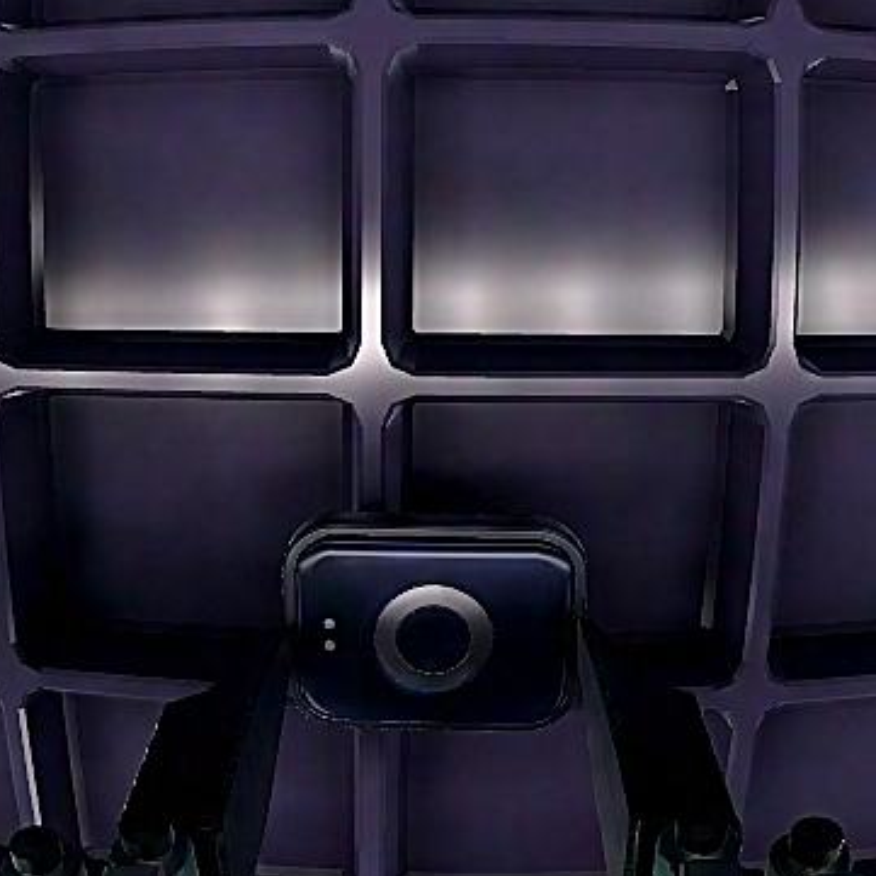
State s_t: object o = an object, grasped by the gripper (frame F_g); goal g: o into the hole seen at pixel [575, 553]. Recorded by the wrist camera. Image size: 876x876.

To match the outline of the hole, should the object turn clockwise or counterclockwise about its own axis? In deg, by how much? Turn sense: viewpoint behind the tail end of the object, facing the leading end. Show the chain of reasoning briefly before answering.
Across its leading end, its midline runs from (290, 610) to (578, 616)
Matched to the hole, that would run from (290, 610) to (578, 615)
So it's rolled about 0°
So: 0°
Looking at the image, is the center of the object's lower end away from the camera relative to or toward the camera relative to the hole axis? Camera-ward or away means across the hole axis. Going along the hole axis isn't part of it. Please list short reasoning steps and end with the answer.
Leading end at (434, 615), hole at (575, 553)
Gap along the axis ≈ 2.9 mm
Pushed straight in, it lands at (434, 608)
Its miss has a component of 31.2 px away from the camera
Scale that way ≈ 5.17 px/mm
Offset = 31.2 / 5.17 = 6.0 mm
So: away
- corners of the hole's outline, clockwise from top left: (383, 396), (771, 397), (742, 688), (382, 693)
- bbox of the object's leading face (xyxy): [289, 509, 582, 711]
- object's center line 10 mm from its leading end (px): (433, 638)
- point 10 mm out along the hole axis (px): (582, 573)
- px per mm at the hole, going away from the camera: 5.2
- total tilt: 0°
